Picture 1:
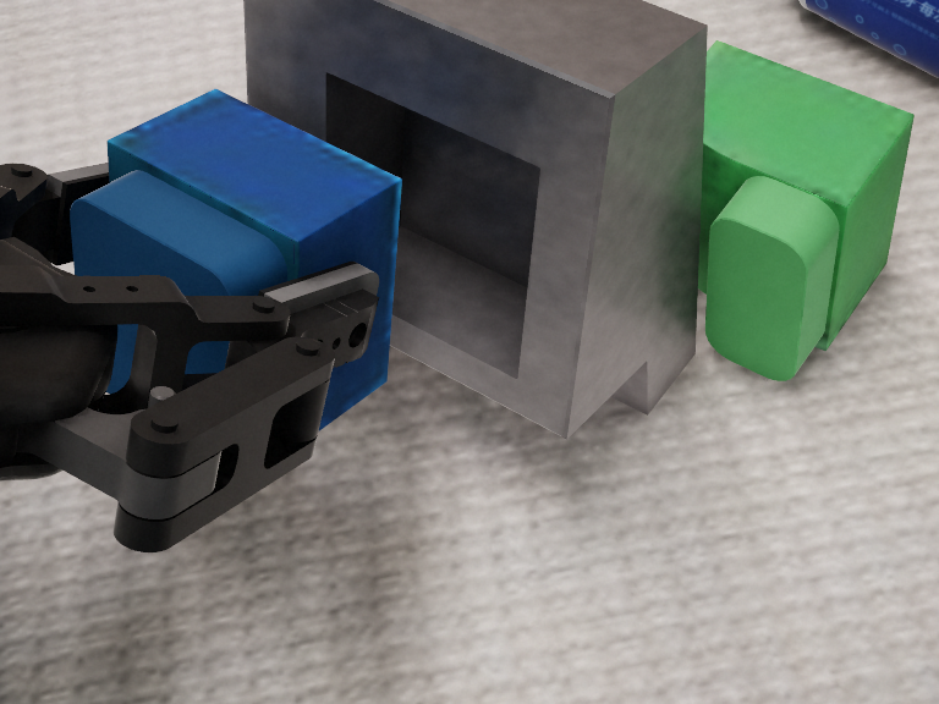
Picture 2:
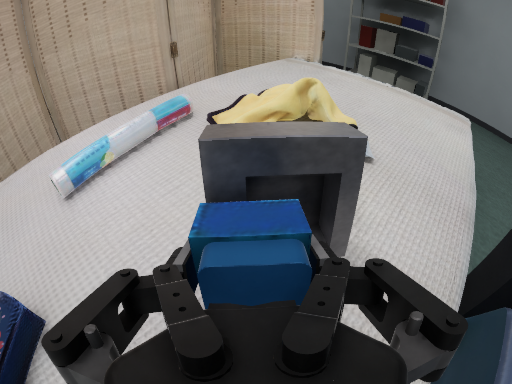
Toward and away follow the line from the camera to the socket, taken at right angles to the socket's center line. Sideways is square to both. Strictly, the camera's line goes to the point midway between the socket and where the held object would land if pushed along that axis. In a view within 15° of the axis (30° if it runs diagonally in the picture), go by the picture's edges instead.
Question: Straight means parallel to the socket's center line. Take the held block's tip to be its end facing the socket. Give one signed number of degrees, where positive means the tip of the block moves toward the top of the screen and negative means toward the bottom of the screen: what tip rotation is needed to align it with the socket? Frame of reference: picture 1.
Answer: 3
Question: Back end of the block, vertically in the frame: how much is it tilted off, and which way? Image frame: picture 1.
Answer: 3°, up
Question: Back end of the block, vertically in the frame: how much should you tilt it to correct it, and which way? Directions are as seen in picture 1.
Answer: 3°, down
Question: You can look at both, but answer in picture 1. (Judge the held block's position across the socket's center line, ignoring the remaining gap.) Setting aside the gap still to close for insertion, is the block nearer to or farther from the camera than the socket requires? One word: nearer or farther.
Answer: farther
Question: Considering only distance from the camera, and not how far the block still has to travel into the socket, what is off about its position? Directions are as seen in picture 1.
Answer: It is too far from the camera
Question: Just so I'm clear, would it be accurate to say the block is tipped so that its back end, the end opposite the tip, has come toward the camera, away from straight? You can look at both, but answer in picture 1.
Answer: Yes
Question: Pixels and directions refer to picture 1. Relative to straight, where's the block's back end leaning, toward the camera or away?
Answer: It's leaning toward the camera.
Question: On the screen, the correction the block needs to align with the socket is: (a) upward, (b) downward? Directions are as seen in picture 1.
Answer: (b) downward
